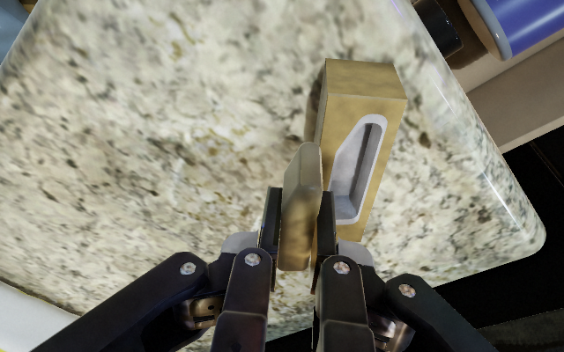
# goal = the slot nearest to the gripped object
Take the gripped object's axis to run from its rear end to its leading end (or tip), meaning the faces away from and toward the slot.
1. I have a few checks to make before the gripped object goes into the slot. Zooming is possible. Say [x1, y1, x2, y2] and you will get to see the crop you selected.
[180, 40, 440, 300]
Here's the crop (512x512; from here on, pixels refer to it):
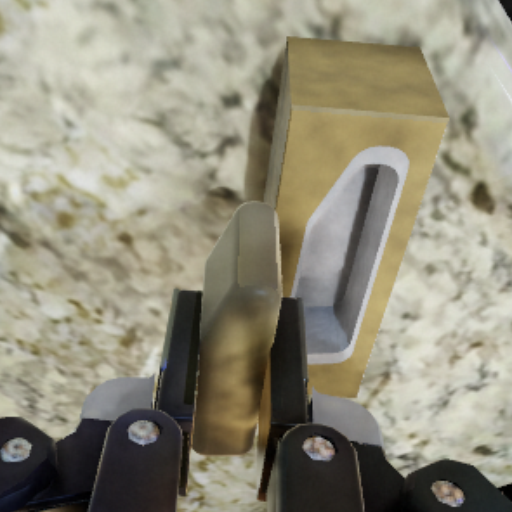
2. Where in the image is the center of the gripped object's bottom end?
[232, 292]
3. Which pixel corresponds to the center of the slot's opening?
[335, 270]
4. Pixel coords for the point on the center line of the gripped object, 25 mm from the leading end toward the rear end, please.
[227, 379]
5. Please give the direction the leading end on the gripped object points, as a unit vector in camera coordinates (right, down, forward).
[0.07, -0.66, 0.74]
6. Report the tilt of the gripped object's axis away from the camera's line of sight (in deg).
44°
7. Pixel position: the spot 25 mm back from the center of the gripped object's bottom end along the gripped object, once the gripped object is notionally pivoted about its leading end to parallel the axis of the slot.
[227, 378]
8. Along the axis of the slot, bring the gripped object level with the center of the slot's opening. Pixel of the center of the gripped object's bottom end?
[232, 287]
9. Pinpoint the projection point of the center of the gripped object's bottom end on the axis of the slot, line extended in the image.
[336, 276]
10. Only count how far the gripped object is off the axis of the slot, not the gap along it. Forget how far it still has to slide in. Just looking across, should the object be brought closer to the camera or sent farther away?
closer
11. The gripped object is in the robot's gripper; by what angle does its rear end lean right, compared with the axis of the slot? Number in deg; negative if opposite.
0
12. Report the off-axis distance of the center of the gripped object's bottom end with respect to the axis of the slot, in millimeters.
23.4 mm
